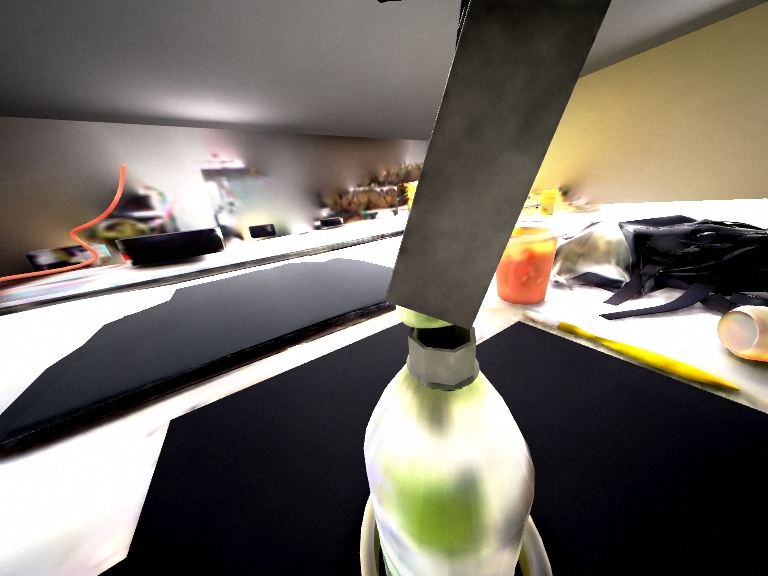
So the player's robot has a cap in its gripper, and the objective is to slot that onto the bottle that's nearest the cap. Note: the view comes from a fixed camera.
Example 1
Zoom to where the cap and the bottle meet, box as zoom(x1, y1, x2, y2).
zoom(380, 260, 500, 380)
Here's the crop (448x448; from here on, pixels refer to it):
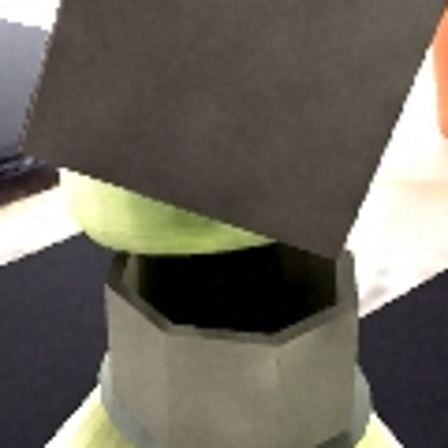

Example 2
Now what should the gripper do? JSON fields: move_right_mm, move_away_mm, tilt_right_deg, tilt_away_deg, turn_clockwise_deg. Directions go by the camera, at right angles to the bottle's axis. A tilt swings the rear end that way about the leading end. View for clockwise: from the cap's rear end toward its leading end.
{"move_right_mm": 0.9, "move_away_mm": -2.8, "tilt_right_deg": 10, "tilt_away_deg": -11, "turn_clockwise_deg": 0}
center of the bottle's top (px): [231, 267]
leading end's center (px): [221, 203]
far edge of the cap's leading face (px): [227, 166]
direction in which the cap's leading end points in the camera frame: [0.21, 0.97, 0.13]
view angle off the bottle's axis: 57 degrees
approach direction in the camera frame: [0.09, 0.93, 0.36]
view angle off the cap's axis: 73 degrees
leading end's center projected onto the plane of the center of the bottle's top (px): [222, 251]
